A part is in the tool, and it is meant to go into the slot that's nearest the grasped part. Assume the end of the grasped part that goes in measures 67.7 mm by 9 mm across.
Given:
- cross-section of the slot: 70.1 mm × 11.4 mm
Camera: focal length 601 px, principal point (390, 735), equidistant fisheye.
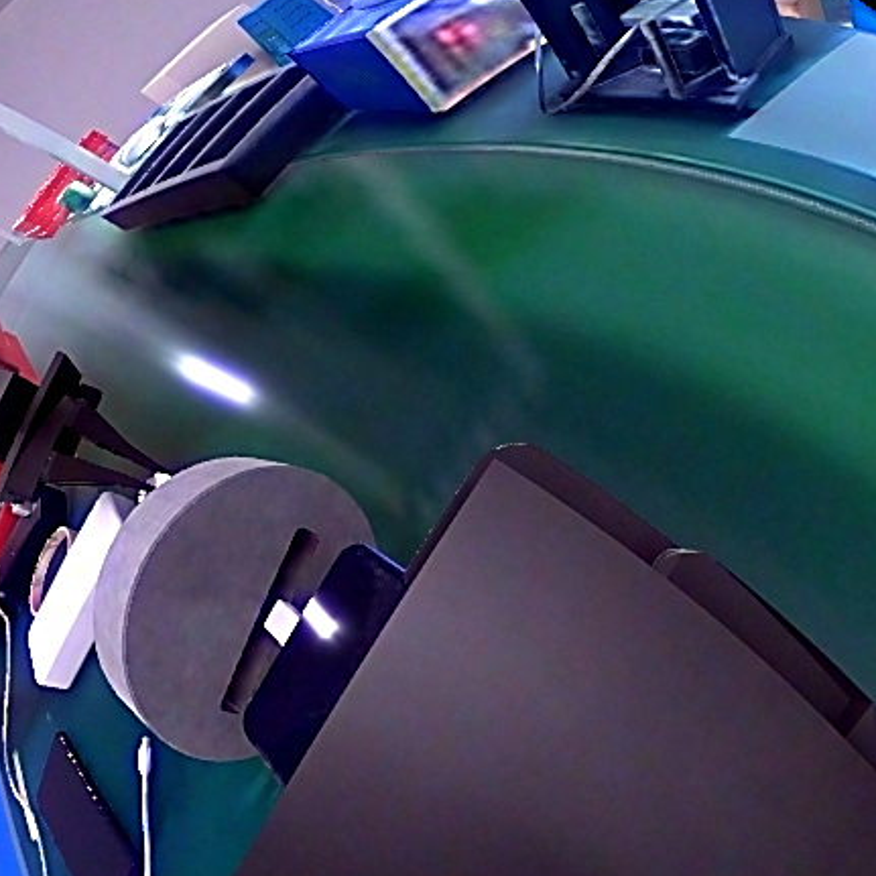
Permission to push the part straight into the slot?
Not yet. Tilt the part's tail end 11 degrees toward the top of the picture and 3 degrees away from the viewer, pivoting on its leading end. Move the part 3.9 mm toward the bottom of the picture and 1.0 mm away from the viewer. Then slide it straight in.
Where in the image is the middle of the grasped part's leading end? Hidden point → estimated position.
(276, 613)
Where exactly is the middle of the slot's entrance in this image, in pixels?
(268, 622)
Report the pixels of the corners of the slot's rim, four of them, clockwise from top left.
(299, 525), (321, 537), (242, 715), (218, 710)
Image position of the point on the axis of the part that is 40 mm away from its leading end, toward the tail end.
(335, 673)
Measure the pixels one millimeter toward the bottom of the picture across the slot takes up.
2.9
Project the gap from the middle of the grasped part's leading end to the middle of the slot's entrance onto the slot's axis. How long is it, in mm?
2.4 mm
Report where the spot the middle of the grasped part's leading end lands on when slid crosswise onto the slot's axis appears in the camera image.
(272, 624)
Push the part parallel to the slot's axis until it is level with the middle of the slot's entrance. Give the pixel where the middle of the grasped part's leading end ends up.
(272, 611)
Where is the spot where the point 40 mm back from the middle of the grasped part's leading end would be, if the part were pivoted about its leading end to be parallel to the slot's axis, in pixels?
(353, 654)
